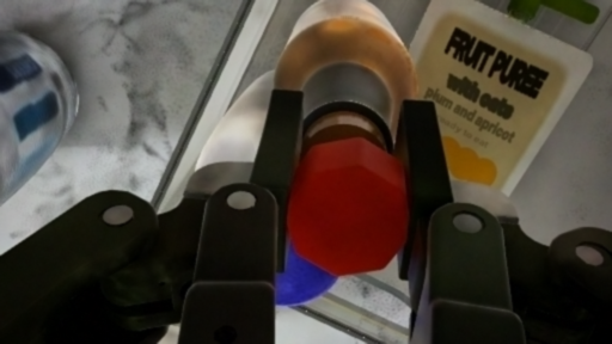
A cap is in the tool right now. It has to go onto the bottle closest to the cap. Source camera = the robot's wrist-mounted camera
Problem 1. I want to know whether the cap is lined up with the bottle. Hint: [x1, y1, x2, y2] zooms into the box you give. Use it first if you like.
[260, 40, 470, 250]
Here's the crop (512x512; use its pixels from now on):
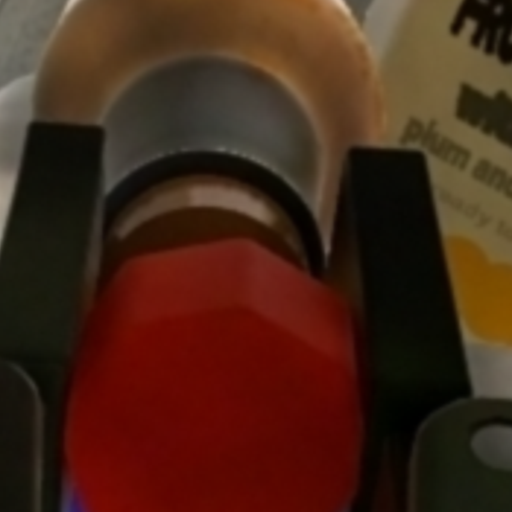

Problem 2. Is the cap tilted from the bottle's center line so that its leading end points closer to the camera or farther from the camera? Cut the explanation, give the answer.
closer

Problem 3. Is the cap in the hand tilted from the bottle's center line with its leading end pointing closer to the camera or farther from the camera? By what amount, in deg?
3 degrees closer

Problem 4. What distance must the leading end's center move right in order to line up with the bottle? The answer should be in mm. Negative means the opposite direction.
-0.8

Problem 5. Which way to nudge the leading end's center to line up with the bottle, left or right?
left

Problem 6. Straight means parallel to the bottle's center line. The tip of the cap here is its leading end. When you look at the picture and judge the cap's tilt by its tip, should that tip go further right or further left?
The tip should go further left.

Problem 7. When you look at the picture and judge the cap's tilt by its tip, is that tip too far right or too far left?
The tip is too far right.

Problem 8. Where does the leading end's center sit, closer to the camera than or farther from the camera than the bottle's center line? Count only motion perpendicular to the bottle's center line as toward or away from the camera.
farther

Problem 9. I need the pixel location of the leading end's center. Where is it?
(216, 373)

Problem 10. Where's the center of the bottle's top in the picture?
(203, 311)

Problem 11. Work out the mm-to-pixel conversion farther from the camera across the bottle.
10.3

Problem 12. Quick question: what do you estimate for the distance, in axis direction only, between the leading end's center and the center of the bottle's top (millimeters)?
13.3

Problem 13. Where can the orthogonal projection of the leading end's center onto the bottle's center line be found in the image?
(205, 366)

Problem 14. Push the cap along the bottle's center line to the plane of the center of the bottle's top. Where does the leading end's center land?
(212, 317)
